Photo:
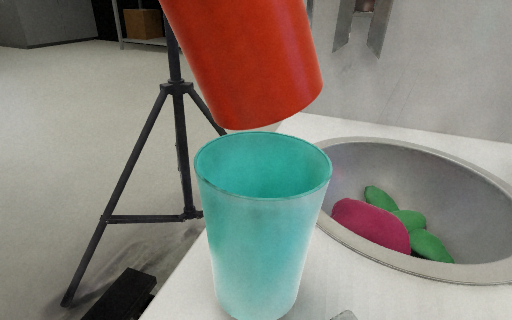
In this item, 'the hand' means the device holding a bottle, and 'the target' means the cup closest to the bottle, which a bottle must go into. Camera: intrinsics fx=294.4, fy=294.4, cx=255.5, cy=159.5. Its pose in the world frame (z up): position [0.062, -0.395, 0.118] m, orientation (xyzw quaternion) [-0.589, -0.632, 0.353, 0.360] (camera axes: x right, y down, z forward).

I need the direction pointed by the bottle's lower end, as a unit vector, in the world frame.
[-0.09, 0.36, -0.93]
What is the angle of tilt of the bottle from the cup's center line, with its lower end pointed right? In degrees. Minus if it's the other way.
21
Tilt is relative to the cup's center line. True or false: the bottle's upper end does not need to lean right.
false
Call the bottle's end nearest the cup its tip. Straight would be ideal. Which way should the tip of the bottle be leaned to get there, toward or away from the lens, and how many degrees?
Toward the lens, 5°
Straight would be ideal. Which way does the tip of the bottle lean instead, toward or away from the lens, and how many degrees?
Away from the lens, 5°
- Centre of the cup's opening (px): (263, 158)
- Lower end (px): (267, 101)
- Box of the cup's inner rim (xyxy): [196, 131, 329, 197]
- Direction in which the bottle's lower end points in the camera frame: [0.33, 0.79, 0.52]
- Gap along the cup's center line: 21.1 mm
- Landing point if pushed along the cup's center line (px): (264, 159)
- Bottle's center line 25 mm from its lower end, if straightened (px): (272, 13)
